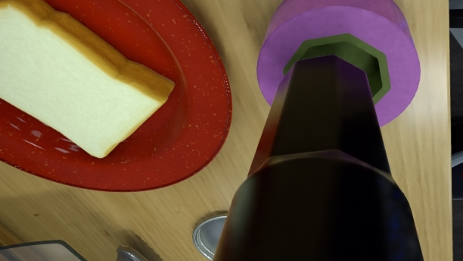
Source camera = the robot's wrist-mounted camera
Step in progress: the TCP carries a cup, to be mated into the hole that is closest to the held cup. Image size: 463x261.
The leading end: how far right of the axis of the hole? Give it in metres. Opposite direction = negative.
-0.0070
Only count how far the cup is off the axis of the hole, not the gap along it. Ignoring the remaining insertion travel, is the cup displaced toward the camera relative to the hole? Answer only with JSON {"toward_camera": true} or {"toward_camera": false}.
{"toward_camera": true}
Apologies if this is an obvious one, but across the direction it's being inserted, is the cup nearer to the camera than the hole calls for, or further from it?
nearer
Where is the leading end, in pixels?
(324, 91)
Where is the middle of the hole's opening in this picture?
(336, 79)
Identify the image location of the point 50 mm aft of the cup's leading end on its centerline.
(322, 163)
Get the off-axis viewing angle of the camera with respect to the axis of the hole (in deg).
39°
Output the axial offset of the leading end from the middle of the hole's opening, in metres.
0.0206 m
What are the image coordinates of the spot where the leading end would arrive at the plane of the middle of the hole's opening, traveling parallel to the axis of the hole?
(326, 70)
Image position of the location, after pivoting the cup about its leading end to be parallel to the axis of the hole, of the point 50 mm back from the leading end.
(321, 163)
